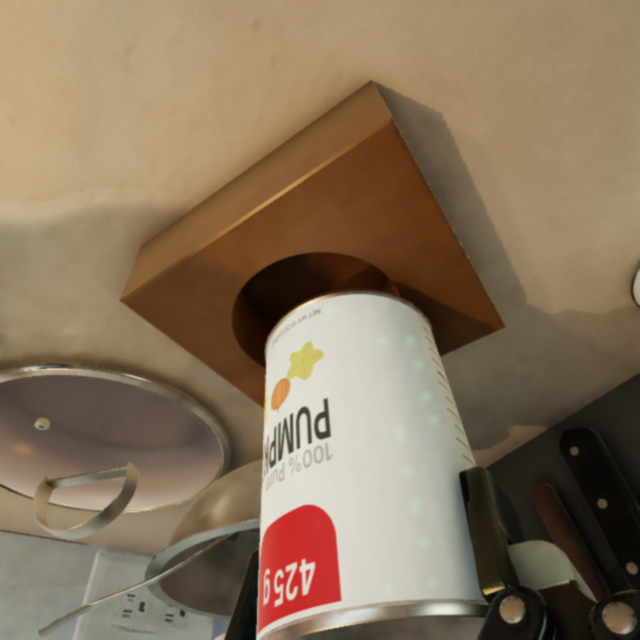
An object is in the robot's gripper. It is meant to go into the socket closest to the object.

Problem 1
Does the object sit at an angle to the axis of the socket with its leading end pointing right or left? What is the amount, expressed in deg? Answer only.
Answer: right, 0.7°

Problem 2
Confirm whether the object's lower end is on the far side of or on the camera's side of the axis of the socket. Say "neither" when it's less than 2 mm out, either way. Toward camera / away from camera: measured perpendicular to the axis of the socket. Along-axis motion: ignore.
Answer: far side

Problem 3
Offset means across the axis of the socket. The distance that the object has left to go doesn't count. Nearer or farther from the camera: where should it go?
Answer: nearer

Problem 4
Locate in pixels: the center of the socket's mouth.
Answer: (317, 323)

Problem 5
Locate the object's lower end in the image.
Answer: (349, 352)

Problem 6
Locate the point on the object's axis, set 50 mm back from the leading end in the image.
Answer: (363, 452)

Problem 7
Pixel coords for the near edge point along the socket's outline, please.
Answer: (306, 253)

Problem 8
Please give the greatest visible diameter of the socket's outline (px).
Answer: 171 px

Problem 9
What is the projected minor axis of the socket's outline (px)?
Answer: 125 px

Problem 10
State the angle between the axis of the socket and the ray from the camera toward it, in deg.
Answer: 43.3°

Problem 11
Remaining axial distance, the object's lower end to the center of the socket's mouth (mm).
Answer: 9.5 mm

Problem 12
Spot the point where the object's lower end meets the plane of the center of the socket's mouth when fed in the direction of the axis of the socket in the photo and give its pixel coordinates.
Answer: (347, 337)

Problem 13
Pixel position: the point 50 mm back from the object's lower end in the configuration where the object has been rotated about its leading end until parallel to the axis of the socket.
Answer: (365, 450)

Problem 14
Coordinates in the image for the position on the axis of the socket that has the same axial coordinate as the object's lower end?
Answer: (319, 338)

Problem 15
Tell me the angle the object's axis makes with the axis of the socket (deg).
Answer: 1.0°
